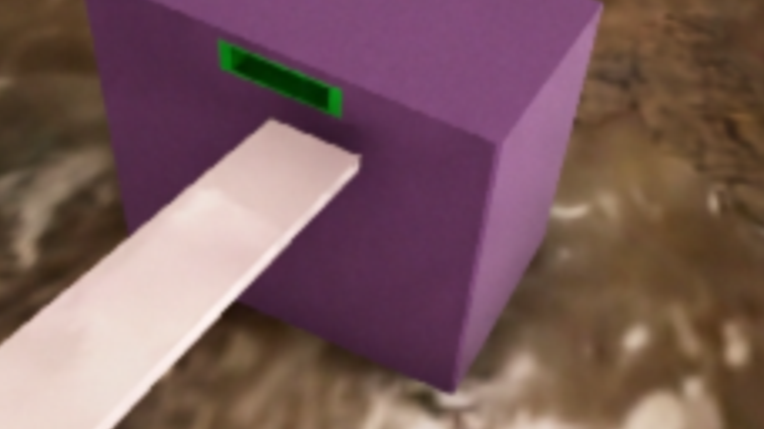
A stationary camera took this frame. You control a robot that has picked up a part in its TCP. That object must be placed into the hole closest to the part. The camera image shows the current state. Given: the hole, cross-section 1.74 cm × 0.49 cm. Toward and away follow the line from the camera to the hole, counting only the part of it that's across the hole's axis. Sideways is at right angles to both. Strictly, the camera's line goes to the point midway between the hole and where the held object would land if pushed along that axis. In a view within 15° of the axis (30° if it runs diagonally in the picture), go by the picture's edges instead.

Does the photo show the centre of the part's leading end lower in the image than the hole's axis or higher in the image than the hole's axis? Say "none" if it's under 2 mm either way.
lower
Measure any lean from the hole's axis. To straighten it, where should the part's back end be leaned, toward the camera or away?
It should be leaned away from the camera.
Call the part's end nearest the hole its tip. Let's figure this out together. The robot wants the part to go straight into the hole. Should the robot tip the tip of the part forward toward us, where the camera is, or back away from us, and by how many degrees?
Forward toward us, 2 degrees.
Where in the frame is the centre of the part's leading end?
(314, 144)
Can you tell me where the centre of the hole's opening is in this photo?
(280, 79)
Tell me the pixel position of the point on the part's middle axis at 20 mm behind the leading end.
(219, 233)
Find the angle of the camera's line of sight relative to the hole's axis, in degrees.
54
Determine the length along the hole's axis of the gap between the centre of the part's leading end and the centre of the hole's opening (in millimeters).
5.2
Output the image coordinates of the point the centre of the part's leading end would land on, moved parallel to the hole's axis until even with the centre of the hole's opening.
(335, 123)
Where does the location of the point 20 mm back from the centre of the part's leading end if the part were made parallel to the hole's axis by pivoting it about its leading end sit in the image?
(219, 238)
